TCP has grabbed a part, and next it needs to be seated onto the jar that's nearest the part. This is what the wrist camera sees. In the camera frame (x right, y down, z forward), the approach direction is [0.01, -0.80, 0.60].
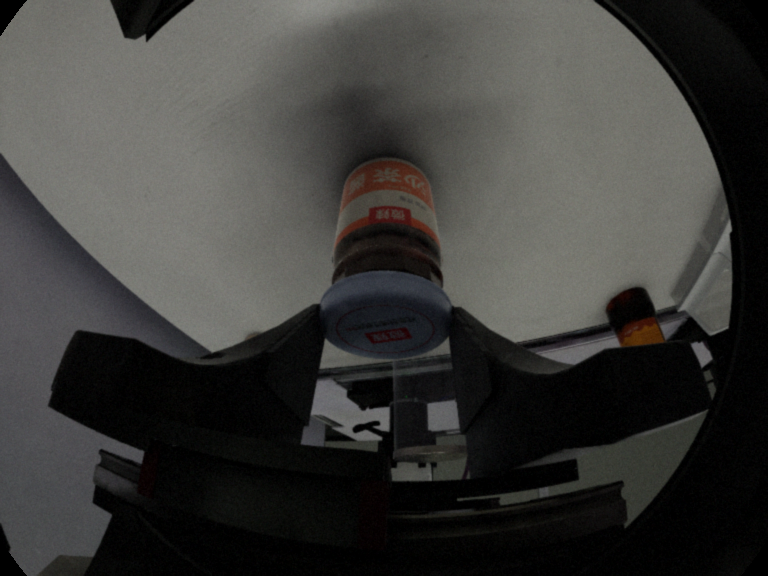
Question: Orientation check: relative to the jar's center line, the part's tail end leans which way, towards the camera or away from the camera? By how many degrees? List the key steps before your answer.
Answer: If it were straight, the part would be seen about 57° from end-on
It's seen about 58° from end-on
Its tail end leans 58 - 57 = 1° away from the camera, so its leading end points towards the camera
So: Away, 1 degree

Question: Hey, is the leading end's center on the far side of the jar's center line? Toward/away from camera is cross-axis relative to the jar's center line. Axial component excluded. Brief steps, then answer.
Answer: Leading end at x=385, y=312, jar at x=387, y=303
Gap along the axis ≈ 9.1 mm
Pushed straight on, it lands at x=385, y=296
Its miss has a component of 6.7 px towards the camera
Scale that way ≈ 1.15 px/mm
Offset = 6.7 / 1.15 = 5.8 mm
So: No

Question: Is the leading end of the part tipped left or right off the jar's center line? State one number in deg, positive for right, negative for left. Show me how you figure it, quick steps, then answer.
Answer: Leading end at x=385, y=312
10 mm back along its center line: x=385, y=330
If it were straight, that would be at x=385, y=330
The difference has a component of 0.3 px left
At about 2.18 px/mm, that's 0.3 / 2.18 = 0.1 mm
Its tail end leans asin(0.1 / 10) = 1° that way, so its leading end points right
So: 1
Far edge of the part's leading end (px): x=385, y=342
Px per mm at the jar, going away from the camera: 1.1
